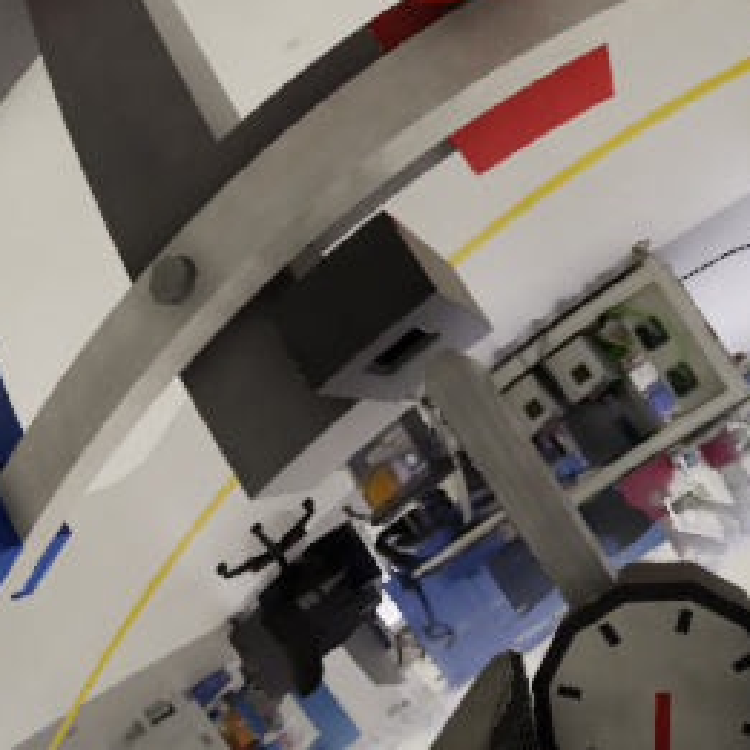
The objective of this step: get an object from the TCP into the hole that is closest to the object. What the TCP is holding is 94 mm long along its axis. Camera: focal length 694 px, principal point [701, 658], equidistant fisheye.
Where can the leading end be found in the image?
[440, 356]
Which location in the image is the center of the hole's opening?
[401, 352]
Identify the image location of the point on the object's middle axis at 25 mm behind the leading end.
[516, 472]
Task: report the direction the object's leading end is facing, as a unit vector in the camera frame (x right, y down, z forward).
[-0.53, -0.80, -0.28]
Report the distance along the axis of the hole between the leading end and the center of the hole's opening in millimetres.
7.9 mm
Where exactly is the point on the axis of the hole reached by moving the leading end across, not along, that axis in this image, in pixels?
[422, 384]
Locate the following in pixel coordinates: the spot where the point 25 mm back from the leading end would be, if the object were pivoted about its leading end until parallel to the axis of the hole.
[517, 470]
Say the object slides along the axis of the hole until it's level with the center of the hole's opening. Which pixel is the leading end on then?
[418, 322]
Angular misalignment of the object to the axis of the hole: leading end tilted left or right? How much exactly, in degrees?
1° right
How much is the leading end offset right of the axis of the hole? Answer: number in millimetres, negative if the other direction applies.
5.5
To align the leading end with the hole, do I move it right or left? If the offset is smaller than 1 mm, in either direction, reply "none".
left
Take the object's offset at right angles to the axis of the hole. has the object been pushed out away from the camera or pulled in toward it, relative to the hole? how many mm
pulled in toward the camera, 8.8 mm
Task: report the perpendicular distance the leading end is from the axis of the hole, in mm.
10.4
